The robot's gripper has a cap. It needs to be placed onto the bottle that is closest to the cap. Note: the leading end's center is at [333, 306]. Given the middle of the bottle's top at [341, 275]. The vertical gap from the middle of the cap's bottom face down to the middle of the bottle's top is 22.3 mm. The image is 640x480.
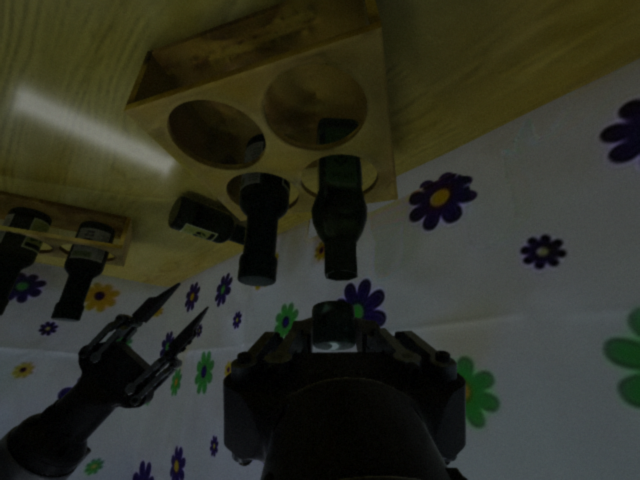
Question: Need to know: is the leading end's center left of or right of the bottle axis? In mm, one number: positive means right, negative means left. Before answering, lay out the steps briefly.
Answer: Leading end at [333, 306], bottle at [341, 275]
Gap along the axis ≈ 22.3 mm
Pushed straight on, it lands at [332, 278]
Its miss has a component of 8.8 px left
Scale that way ≈ 1.29 px/mm
Offset = 8.8 / 1.29 = 6.8 mm
Answer: -6.8
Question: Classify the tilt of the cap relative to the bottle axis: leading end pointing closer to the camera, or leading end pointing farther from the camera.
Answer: Farther
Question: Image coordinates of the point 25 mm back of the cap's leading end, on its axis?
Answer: [334, 340]
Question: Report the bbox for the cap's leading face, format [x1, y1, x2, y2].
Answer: [312, 299, 353, 313]
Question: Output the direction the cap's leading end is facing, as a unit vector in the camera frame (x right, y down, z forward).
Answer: [0.00, -0.85, 0.53]
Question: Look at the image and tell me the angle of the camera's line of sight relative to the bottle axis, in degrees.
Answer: 72°
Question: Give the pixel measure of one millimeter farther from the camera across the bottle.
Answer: 0.4
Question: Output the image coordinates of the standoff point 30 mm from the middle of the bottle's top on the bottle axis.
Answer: [342, 315]
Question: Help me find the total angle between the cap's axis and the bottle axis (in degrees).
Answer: 7°
